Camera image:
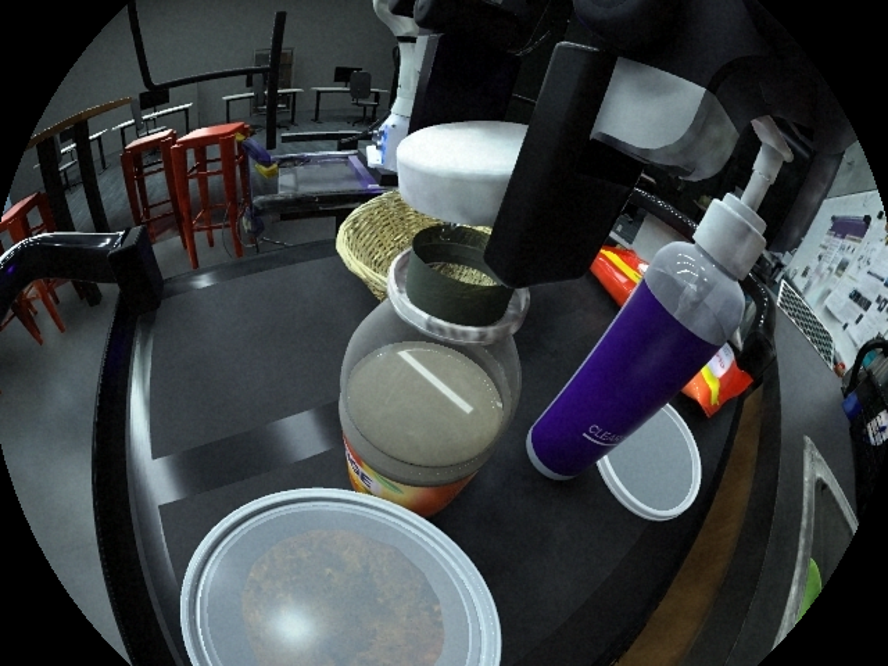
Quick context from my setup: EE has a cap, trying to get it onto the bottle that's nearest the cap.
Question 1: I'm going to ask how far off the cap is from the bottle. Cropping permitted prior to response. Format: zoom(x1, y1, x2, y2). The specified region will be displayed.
zoom(340, 80, 620, 360)
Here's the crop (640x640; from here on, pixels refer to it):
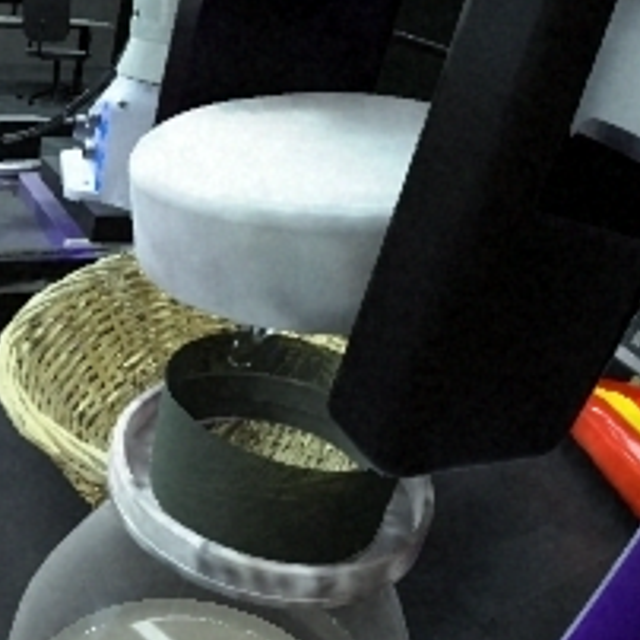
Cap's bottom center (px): (338, 234)
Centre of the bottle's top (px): (281, 453)
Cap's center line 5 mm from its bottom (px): (340, 182)
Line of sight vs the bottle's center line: 57°
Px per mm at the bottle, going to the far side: 5.2
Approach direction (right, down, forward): [-0.20, 0.70, 0.69]
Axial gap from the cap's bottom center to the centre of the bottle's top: 24 mm
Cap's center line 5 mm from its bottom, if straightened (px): (353, 182)
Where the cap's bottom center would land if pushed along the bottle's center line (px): (274, 454)
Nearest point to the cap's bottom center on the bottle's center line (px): (346, 235)

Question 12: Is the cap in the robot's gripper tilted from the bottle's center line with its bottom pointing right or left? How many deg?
Right, 12°

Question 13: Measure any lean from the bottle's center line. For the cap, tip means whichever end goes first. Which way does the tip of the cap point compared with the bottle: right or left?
Right

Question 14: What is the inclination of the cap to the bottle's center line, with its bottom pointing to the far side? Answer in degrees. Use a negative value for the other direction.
+10

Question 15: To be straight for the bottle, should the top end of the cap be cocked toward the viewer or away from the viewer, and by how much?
Away from the viewer, 10°
